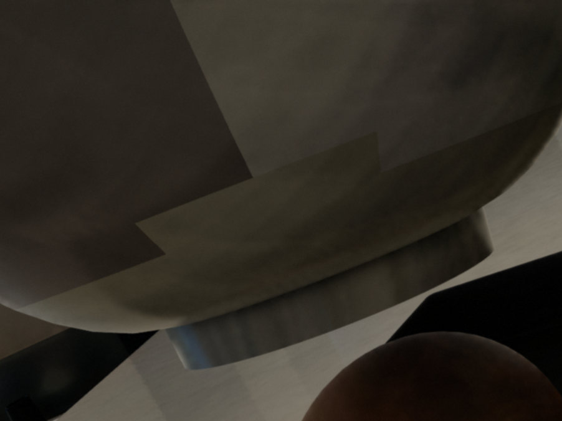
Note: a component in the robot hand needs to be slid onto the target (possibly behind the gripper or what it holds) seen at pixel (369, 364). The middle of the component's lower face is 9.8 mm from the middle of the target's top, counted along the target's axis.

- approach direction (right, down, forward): [0.45, 0.87, 0.22]

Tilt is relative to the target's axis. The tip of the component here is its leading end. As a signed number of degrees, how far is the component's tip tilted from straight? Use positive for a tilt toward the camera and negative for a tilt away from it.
+5.0°

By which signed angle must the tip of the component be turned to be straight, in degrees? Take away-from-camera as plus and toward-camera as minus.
+5.0°

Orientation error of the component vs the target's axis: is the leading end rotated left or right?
left

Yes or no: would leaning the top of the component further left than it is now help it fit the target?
yes
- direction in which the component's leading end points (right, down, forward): [0.35, 0.93, 0.13]
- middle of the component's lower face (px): (339, 303)
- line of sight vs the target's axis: 74.3 degrees
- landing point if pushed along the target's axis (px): (371, 364)
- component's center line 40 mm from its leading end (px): (230, 23)
